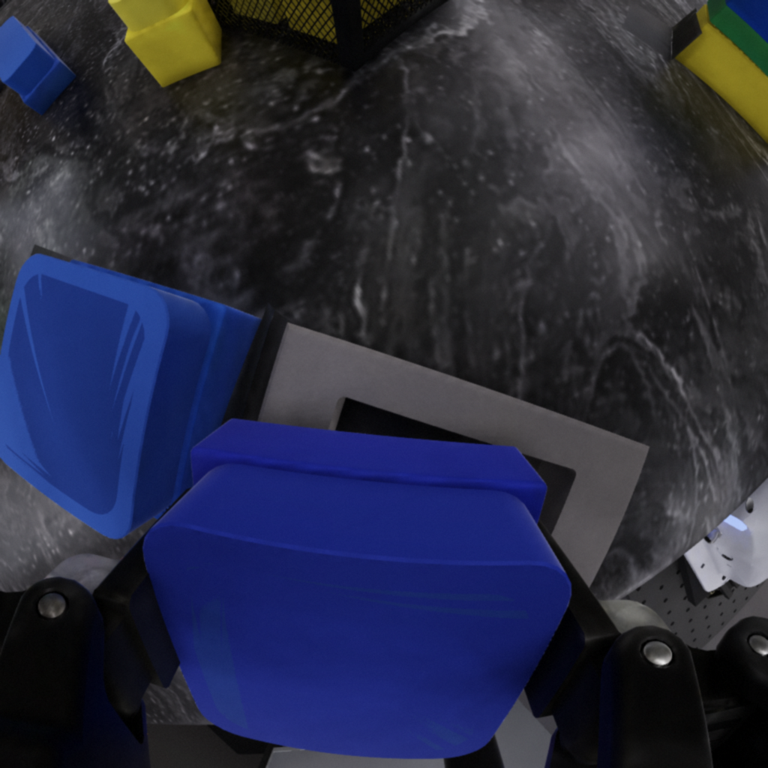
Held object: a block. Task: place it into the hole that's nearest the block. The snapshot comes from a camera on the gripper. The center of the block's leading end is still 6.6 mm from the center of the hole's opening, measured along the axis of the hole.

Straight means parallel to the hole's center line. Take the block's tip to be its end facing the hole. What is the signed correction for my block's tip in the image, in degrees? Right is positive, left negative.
-1.8°
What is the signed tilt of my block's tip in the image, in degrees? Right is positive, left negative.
1.8°
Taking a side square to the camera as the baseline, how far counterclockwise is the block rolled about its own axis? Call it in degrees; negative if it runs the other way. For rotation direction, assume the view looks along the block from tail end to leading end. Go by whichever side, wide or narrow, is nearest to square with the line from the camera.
1.6
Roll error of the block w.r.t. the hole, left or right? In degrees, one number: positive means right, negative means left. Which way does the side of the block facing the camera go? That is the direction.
-12.7
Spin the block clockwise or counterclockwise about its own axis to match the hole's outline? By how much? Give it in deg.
12.7° clockwise
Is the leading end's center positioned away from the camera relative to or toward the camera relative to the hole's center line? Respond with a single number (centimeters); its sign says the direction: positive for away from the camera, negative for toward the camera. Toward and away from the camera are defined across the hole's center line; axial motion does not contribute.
-0.36
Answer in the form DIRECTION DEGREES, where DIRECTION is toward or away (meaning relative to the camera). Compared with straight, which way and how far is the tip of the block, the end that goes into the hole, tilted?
toward 9.1
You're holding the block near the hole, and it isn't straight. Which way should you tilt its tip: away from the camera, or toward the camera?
away
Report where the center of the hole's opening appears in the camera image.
(423, 553)
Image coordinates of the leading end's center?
(361, 556)
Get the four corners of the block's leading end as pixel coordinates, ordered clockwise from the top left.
(228, 417), (519, 446), (464, 644), (246, 621)
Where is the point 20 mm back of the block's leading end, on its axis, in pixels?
(353, 615)
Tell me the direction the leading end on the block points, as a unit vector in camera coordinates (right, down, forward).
[0.02, -0.20, 0.98]
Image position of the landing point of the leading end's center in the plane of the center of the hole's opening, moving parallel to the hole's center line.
(362, 544)
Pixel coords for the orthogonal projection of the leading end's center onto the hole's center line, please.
(426, 566)
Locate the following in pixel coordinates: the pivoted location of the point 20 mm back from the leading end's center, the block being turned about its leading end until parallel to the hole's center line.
(355, 604)
